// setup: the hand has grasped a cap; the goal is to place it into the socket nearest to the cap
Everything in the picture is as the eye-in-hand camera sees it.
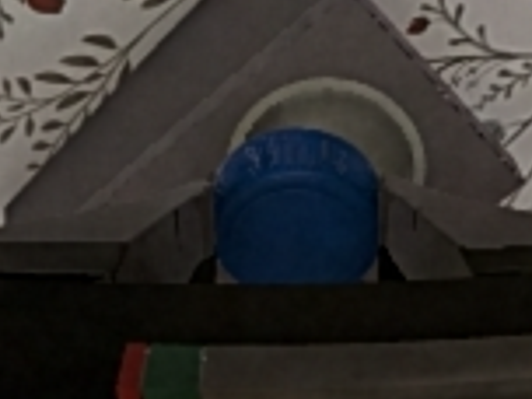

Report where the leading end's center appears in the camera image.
(297, 198)
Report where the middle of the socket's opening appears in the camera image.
(326, 171)
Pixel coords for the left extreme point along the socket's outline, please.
(238, 169)
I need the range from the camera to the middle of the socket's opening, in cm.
17.7 cm
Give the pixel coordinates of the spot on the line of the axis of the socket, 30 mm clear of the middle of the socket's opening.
(326, 249)
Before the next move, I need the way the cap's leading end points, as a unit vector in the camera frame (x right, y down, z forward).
[0.00, -0.42, 0.91]
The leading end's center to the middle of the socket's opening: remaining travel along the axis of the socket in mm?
16 mm
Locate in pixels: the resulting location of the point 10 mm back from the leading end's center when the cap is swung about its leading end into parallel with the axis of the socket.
(295, 225)
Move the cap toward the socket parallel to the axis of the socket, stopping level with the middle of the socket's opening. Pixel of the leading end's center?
(299, 161)
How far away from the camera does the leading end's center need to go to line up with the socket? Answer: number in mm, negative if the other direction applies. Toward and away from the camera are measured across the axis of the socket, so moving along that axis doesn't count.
+2
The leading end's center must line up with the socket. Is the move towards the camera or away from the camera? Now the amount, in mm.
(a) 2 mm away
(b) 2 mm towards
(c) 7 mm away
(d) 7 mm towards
a
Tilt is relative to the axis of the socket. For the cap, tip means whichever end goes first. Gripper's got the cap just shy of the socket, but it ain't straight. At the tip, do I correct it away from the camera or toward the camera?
Away
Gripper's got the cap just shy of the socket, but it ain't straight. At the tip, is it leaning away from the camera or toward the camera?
Toward
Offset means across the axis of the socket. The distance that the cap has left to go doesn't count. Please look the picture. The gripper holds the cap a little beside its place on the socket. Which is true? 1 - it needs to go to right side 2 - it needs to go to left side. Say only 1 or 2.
1
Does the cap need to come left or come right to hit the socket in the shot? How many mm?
Right, 5 mm
